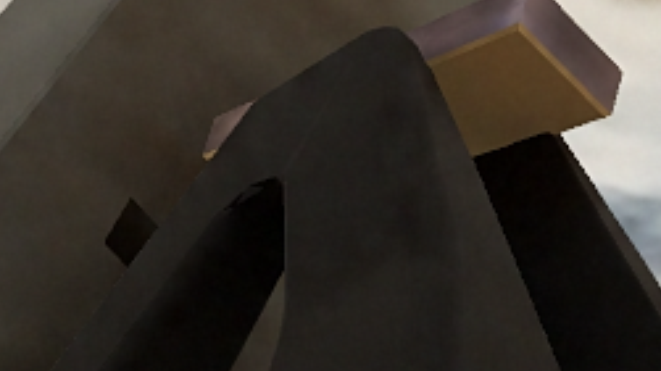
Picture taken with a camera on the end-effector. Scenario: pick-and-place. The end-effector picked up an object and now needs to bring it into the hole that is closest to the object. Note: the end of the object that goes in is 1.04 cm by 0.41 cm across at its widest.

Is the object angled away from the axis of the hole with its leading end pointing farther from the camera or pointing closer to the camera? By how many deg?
0 deg

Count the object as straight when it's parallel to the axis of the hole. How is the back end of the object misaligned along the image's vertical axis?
Tilted up

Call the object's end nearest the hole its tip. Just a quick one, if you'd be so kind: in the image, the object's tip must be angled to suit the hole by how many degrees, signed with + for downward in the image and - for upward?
-6°

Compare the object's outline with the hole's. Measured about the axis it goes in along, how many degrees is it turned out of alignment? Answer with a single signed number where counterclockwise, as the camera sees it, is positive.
+8 degrees

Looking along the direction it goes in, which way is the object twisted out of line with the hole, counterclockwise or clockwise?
It's twisted 8° counterclockwise out of line.

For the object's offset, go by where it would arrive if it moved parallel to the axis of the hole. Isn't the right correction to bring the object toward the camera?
Yes
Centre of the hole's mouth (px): [159, 264]
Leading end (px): [242, 175]
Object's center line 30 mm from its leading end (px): [527, 72]
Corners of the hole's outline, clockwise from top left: [130, 196], [214, 286], [187, 330], [100, 240]
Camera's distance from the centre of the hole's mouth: 11.1 cm
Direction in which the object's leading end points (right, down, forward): [-0.70, 0.26, 0.66]
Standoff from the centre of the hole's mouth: 3.9 mm
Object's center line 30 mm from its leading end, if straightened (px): [538, 116]
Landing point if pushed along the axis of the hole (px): [211, 181]
